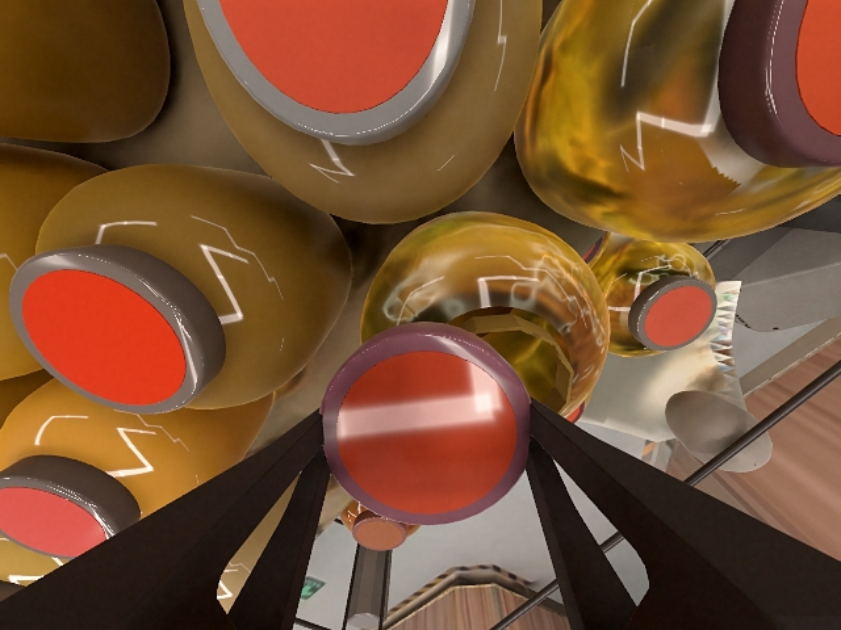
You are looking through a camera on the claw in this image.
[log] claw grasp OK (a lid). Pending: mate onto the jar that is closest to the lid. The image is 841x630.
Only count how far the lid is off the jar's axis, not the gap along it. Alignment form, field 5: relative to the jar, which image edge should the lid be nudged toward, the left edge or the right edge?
Right edge
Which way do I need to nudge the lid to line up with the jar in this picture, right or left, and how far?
Right, 29.5 mm
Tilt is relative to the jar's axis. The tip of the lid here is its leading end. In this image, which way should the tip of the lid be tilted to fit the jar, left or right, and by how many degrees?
Right, 3 degrees
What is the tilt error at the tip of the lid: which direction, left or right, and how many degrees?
Left, 3°
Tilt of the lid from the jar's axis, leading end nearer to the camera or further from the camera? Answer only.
Further
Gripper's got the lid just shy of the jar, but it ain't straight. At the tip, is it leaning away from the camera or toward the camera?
Away
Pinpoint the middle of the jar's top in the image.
[497, 393]
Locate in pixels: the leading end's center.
[425, 413]
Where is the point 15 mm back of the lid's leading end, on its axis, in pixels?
[426, 437]
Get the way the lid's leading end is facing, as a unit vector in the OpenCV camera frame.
[0.01, -0.18, 0.98]
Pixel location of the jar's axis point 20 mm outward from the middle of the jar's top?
[511, 430]
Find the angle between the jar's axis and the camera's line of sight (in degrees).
41°
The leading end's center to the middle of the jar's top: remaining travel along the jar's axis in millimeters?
11.6 mm
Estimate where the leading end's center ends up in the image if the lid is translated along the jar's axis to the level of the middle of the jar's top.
[425, 393]
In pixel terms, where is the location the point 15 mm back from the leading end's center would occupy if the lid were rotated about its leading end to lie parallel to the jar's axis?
[426, 445]
